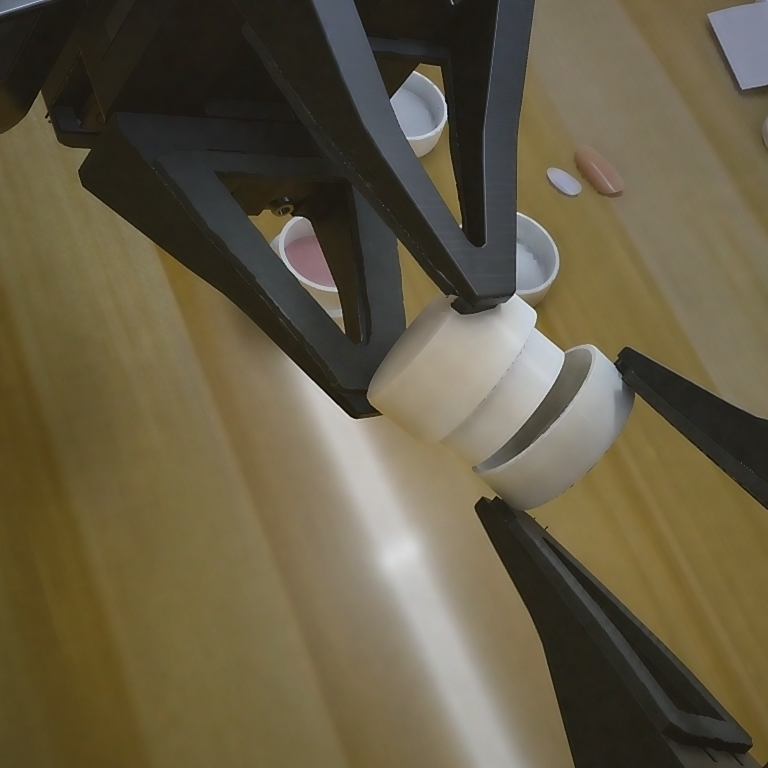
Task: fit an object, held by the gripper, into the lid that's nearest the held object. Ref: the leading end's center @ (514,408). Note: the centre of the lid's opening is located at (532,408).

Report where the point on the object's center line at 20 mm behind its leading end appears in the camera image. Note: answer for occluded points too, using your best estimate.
(435,343)
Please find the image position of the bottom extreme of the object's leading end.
(466,465)
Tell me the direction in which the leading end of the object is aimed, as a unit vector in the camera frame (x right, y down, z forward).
[0.77, 0.63, 0.14]
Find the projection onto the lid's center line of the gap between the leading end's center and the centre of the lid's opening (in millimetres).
1.8 mm
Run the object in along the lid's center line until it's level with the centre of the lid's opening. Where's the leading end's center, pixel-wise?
(520,414)
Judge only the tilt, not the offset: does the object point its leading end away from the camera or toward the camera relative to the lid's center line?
toward
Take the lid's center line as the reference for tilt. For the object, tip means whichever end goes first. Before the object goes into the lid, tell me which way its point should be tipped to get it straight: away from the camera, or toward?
Away
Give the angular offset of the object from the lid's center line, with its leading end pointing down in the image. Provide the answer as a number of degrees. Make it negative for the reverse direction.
-3
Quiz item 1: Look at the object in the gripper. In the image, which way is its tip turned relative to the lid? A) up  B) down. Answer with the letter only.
A
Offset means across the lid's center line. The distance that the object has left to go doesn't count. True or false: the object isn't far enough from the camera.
False
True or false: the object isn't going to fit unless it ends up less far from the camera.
True
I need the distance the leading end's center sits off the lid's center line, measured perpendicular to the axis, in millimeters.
3.8 mm
